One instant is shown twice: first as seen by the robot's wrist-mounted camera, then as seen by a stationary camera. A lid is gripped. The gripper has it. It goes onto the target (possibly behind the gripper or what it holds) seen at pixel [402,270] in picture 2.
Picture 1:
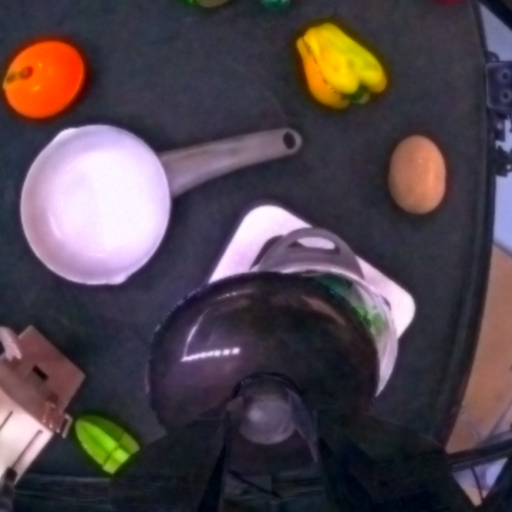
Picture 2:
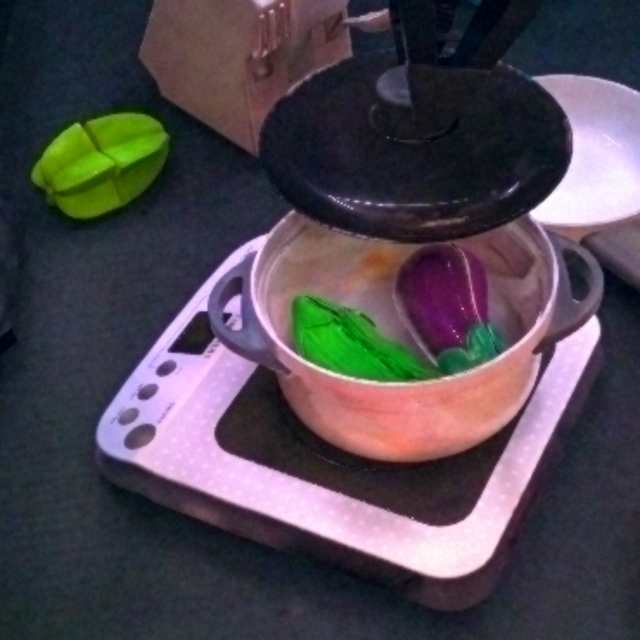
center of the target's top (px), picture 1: [307, 361]
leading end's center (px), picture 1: [263, 387]
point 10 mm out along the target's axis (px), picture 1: [310, 371]
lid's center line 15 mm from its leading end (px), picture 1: [264, 406]
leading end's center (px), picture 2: [414, 144]
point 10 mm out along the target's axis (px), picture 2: [401, 250]
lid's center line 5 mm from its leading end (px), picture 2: [414, 132]
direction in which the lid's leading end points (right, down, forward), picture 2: [0.05, 0.66, 0.75]
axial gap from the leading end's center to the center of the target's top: 35.7 mm
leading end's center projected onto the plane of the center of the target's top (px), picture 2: [417, 218]
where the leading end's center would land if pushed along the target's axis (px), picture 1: [259, 350]
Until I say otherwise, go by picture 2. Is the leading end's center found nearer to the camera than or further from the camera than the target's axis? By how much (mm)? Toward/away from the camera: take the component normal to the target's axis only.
29.1 mm further
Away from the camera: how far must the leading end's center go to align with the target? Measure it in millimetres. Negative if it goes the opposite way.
-29.1
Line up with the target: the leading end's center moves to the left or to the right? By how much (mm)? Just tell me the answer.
6.4 mm left
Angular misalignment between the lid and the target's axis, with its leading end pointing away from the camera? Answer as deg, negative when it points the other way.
-1
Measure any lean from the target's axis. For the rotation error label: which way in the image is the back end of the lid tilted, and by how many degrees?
Right, 2°
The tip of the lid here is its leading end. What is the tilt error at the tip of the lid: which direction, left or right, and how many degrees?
Left, 2°
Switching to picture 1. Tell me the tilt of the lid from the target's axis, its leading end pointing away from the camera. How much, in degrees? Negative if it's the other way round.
2
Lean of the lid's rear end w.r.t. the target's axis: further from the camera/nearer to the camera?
nearer
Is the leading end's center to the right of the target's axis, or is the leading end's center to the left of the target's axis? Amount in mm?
25.8 mm left
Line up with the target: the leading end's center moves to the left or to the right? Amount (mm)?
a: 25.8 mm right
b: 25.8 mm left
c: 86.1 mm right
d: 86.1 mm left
a
